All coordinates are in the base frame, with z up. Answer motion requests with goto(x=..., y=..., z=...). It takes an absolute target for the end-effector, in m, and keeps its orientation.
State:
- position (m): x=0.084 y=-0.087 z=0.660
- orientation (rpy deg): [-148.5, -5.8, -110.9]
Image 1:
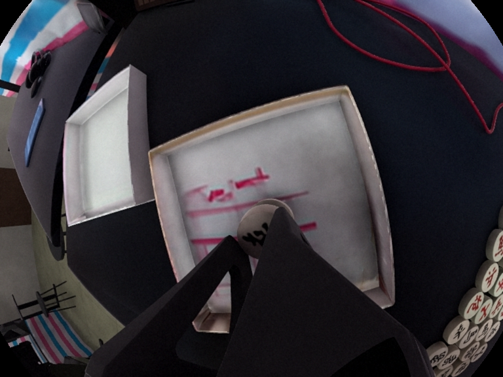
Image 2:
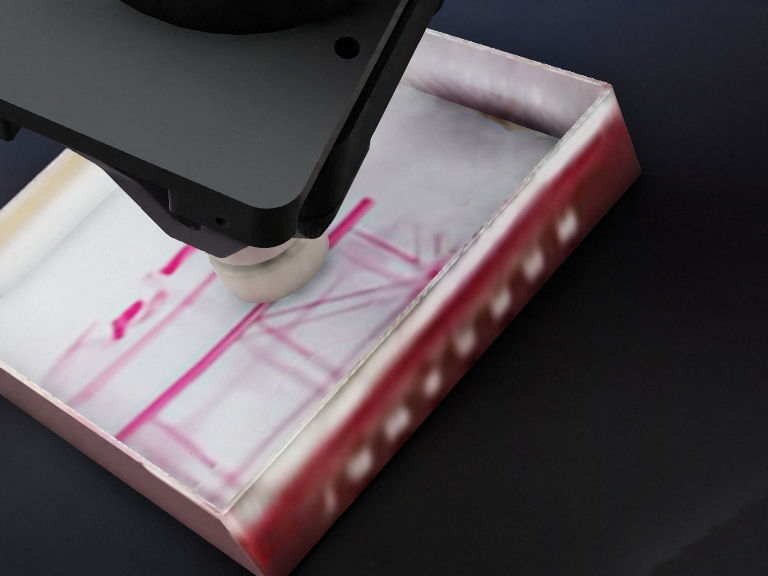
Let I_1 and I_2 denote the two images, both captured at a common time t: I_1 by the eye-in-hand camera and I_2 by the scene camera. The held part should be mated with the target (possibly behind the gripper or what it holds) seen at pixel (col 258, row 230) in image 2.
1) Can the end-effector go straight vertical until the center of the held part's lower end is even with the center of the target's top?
goto(x=0.084, y=-0.087, z=0.654)
